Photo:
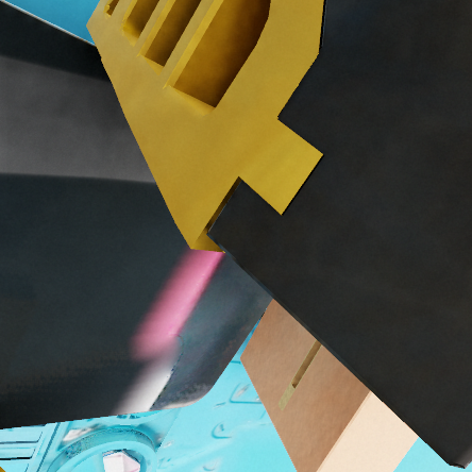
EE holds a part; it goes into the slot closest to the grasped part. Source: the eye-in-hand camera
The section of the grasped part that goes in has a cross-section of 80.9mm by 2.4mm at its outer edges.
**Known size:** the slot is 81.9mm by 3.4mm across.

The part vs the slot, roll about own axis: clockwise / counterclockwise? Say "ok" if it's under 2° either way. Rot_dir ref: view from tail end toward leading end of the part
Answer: ok
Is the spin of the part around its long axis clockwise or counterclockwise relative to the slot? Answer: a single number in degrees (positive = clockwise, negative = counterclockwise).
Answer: 1
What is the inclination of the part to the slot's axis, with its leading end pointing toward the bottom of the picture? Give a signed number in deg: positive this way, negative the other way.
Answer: -1
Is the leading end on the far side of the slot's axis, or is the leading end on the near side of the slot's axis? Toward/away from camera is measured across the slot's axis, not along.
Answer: Near side
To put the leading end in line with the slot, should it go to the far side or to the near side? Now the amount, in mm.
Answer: 4.8 mm to the far side
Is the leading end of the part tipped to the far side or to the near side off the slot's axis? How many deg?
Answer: 14° to the far side
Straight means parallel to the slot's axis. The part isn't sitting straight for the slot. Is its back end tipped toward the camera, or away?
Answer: Toward
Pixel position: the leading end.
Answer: [272, 296]
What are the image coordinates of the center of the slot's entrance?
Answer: [349, 291]
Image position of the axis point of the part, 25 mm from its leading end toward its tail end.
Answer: [204, 289]
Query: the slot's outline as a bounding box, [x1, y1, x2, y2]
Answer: [291, 180, 417, 384]
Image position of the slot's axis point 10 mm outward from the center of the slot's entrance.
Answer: [326, 287]
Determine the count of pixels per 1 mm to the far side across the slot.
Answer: 2.2
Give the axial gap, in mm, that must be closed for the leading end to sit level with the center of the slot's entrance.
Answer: 33.3 mm
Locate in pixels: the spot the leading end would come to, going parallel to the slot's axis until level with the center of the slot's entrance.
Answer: [358, 309]
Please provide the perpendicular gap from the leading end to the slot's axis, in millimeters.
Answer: 7.0
